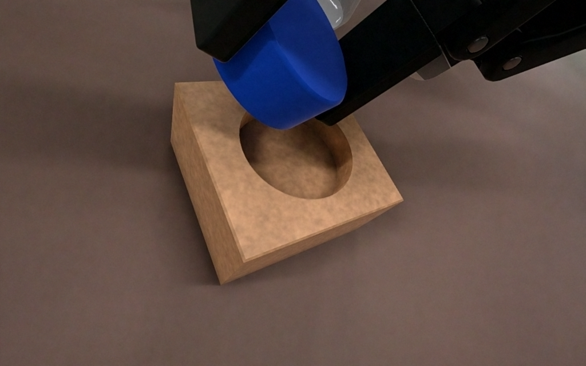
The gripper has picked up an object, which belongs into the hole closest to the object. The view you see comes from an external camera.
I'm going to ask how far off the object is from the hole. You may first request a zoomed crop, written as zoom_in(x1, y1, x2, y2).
zoom_in(60, 0, 400, 340)
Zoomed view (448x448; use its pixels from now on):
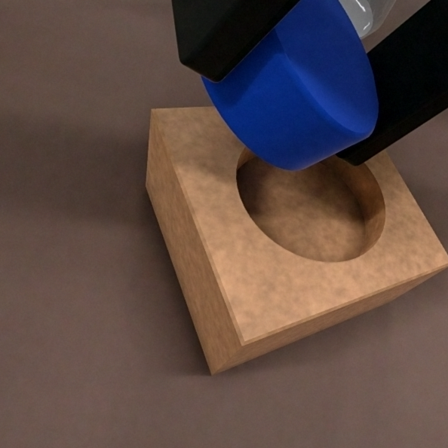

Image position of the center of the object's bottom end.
(267, 88)

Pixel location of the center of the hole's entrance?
(315, 189)

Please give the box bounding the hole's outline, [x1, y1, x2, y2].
[236, 126, 385, 262]

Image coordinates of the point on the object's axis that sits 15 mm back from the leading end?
(321, 50)

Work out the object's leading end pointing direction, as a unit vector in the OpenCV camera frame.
[-0.76, 0.26, 0.59]

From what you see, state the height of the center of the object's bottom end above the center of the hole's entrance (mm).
12.1 mm

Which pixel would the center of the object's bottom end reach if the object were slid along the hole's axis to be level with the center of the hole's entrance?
(253, 127)

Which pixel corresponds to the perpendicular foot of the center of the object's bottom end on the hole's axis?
(338, 157)

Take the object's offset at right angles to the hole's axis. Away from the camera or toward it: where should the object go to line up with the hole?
Toward it

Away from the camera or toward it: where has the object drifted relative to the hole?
Away from it
